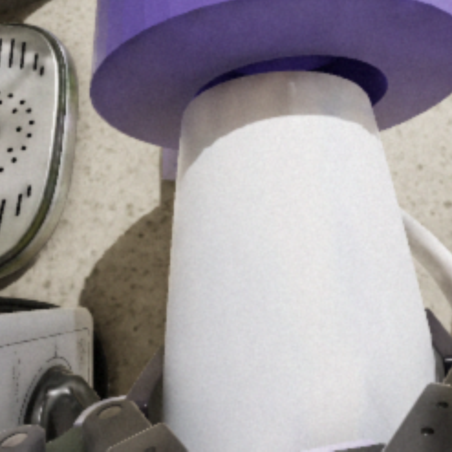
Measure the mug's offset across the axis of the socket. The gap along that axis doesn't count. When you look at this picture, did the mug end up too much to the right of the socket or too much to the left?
left
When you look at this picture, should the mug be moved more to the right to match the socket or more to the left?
right
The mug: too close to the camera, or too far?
Too close
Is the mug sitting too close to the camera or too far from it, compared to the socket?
Too close
